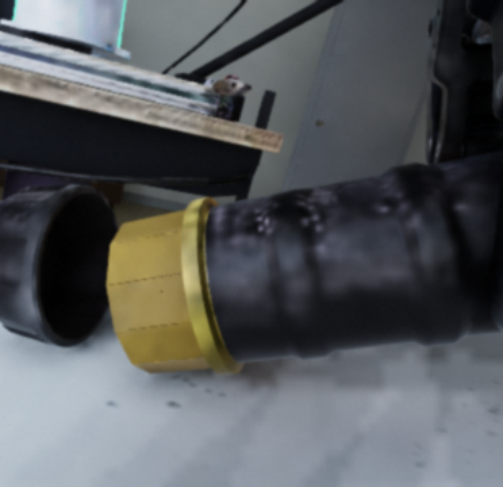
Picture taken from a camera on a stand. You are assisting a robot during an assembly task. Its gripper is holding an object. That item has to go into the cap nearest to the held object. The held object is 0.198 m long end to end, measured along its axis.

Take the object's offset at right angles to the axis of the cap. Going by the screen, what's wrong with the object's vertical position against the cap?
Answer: It's low
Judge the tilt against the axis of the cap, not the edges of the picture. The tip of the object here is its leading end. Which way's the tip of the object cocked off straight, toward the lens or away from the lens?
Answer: Away
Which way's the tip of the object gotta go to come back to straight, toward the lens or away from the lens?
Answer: Toward
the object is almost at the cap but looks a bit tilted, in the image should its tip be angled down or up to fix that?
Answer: its tip should be angled up.
